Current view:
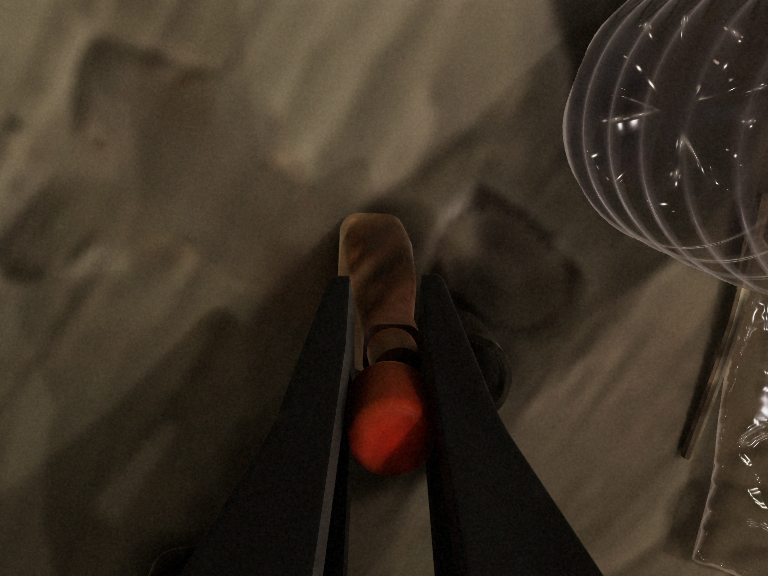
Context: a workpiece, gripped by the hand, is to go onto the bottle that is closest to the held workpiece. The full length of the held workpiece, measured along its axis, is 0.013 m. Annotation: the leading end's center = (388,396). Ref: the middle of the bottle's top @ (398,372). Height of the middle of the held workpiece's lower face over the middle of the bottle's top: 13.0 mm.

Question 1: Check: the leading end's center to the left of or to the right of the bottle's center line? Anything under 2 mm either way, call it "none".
left
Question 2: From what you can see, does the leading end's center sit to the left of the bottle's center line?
yes
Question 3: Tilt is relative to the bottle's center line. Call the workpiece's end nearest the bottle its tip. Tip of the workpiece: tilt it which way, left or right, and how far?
5° to the left
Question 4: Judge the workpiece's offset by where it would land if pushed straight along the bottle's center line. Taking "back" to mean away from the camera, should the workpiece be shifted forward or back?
back
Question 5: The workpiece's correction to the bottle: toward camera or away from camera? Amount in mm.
Away from camera, 3.0 mm.
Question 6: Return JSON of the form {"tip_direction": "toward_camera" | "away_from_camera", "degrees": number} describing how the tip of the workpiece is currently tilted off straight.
{"tip_direction": "away_from_camera", "degrees": 2}
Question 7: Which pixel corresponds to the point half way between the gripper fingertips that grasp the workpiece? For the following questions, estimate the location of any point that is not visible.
(386,293)
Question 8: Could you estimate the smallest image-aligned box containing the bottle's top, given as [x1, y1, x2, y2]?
[371, 347, 425, 396]
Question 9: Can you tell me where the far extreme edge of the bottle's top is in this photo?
(405,395)
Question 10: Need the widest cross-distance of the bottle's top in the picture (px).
54
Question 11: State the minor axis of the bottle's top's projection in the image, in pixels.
49
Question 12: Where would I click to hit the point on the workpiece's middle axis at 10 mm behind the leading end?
(391,428)
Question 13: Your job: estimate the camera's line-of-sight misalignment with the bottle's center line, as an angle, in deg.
26
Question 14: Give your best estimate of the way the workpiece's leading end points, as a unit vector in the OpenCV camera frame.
[-0.02, -0.30, 0.95]
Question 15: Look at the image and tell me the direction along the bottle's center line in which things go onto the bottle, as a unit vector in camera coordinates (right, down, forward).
[-0.12, -0.30, 0.95]
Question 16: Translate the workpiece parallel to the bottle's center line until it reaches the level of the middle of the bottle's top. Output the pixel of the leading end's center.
(379,361)
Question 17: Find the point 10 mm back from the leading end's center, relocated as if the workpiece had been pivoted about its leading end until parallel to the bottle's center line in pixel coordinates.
(397,428)
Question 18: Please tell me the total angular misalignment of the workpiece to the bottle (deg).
5
